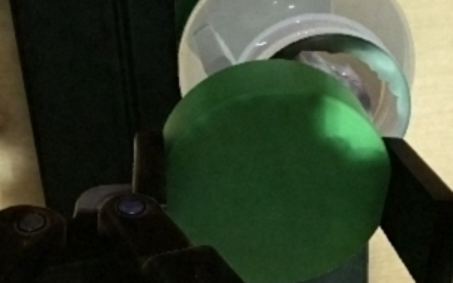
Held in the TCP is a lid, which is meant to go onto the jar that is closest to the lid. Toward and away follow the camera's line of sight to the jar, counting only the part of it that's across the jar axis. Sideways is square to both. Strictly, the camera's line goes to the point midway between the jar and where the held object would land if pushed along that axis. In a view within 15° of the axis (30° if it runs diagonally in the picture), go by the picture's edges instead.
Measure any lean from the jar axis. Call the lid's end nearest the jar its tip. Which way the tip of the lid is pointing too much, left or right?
It points too much to the right.
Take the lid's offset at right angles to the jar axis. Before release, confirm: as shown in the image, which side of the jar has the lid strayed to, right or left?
Left
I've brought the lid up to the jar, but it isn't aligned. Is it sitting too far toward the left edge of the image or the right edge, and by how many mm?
The left edge, 20.7 mm
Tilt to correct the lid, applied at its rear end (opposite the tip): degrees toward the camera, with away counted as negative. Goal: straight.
3.9°
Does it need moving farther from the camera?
No.
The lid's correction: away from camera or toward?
Toward the camera.
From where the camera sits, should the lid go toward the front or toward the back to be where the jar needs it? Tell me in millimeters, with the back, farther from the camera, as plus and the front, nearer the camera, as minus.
-0.9 mm
